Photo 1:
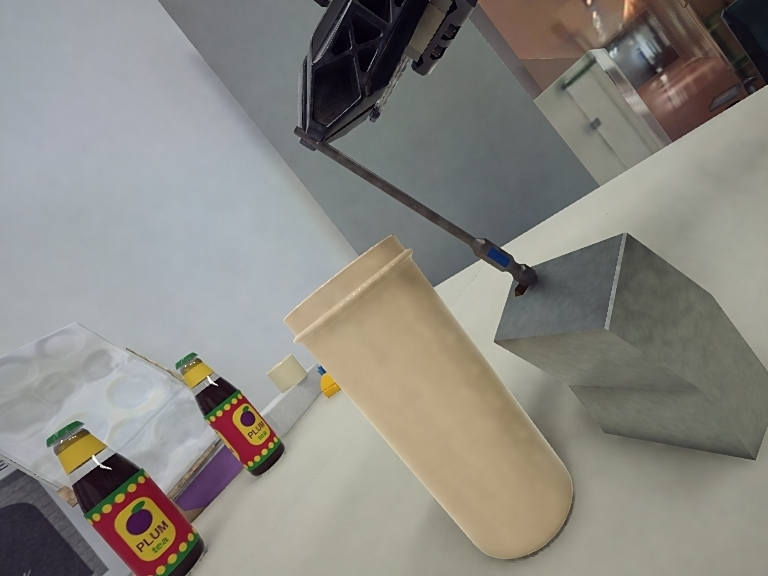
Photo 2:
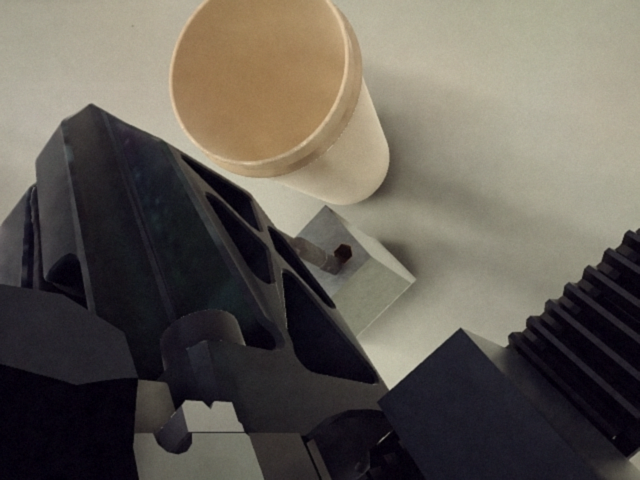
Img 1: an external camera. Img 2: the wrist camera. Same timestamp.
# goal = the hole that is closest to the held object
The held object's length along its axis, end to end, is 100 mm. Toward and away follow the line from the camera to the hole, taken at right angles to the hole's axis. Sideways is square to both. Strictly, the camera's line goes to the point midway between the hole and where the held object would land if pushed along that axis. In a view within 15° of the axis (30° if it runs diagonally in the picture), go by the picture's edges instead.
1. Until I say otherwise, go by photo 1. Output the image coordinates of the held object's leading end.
(531, 279)

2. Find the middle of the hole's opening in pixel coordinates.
(521, 288)

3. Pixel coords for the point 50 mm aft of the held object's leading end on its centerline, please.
(423, 210)

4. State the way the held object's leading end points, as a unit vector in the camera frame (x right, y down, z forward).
[0.85, 0.48, 0.21]

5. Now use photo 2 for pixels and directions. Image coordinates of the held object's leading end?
(335, 267)

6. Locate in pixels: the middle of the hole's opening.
(342, 253)

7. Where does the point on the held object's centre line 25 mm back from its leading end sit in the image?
(297, 246)

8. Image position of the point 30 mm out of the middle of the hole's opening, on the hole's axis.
(297, 225)

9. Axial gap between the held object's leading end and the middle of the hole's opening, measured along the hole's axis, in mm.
0 mm

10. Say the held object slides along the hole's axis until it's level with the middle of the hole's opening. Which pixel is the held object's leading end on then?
(336, 267)

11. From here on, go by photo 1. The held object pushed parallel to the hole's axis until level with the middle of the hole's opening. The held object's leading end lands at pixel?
(532, 280)

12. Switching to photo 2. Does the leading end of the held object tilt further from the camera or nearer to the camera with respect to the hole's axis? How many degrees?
Nearer, 0.1 degrees

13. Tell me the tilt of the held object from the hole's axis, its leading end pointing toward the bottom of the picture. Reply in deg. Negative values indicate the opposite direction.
+0.2

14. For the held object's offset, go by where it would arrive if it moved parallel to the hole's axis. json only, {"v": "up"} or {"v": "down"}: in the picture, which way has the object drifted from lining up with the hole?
{"v": "down"}

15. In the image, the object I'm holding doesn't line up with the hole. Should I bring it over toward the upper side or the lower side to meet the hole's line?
upper

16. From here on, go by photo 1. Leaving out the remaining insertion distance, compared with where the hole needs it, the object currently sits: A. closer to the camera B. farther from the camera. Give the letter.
A

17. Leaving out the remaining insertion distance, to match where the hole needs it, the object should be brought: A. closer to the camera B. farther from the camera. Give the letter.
B
